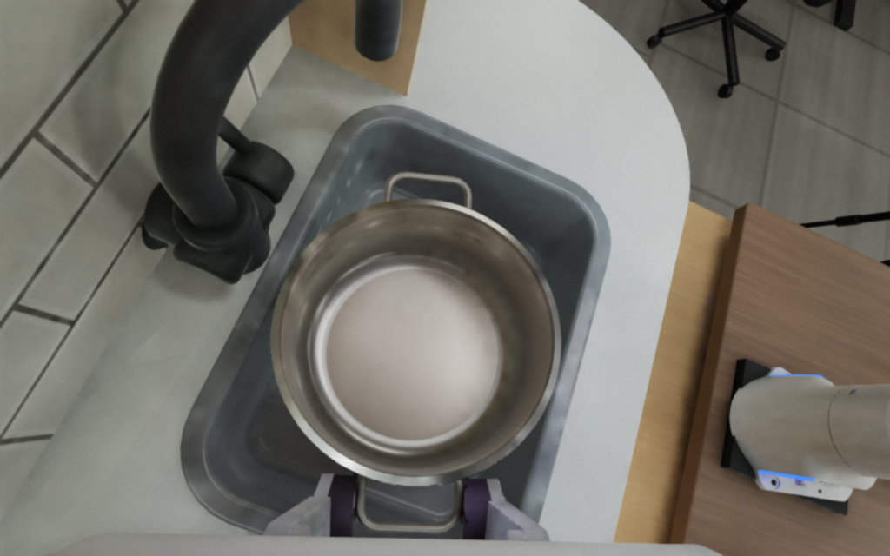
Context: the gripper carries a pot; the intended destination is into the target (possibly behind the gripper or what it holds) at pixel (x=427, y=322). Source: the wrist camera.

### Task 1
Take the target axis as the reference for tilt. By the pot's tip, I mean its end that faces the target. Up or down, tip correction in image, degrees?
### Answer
Up 3°
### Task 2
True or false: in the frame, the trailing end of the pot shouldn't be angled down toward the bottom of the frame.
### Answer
False
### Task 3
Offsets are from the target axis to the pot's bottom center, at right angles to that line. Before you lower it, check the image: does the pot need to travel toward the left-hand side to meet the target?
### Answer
No
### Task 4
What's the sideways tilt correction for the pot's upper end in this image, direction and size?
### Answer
Right, 4°
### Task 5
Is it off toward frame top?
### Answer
No
